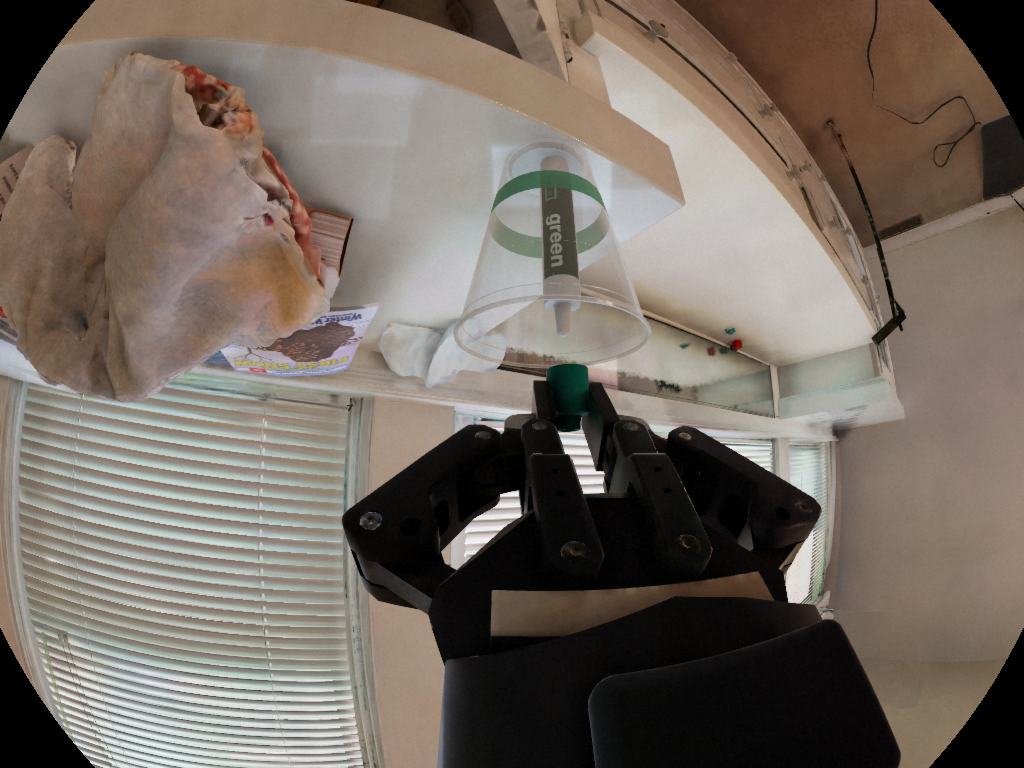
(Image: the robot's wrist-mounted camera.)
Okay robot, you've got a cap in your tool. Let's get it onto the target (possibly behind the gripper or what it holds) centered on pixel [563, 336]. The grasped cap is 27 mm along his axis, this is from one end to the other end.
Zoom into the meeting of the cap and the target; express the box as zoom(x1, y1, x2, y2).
zoom(510, 300, 640, 430)
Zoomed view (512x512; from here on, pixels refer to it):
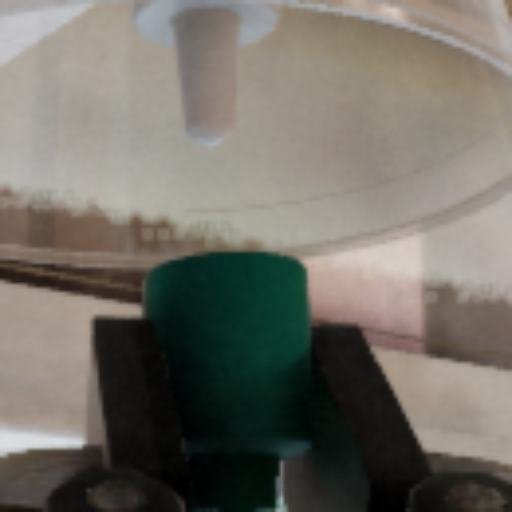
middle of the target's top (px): (210, 143)
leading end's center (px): (224, 270)
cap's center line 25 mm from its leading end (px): (228, 494)
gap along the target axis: 16.2 mm
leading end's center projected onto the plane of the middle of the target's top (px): (221, 134)
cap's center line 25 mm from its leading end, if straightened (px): (228, 494)

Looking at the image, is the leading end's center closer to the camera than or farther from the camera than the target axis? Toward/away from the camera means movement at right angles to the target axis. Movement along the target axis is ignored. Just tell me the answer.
closer

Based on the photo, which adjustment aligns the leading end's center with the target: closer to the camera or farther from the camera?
farther

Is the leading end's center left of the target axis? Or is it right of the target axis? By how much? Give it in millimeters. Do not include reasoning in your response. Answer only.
right, 1.3 mm

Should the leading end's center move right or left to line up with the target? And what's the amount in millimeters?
left, 1.3 mm

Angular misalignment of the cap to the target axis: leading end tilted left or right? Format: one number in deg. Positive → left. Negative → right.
-0.1
